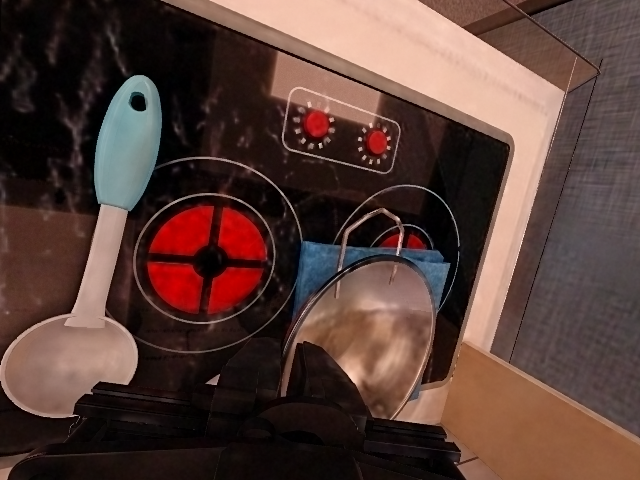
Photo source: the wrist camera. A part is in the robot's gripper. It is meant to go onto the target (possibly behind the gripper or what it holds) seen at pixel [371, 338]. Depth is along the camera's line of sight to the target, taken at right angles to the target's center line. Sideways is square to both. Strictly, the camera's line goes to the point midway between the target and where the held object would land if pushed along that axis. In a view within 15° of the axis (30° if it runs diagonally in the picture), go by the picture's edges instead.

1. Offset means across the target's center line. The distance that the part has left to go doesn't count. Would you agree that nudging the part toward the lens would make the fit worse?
Yes

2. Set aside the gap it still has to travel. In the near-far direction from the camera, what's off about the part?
It's too near the camera.

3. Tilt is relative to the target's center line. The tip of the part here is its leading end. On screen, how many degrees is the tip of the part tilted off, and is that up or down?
6°, down

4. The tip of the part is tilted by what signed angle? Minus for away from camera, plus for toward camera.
+5°

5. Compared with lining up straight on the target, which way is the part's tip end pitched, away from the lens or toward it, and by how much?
Toward the lens, 5°

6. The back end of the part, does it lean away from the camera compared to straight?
Yes
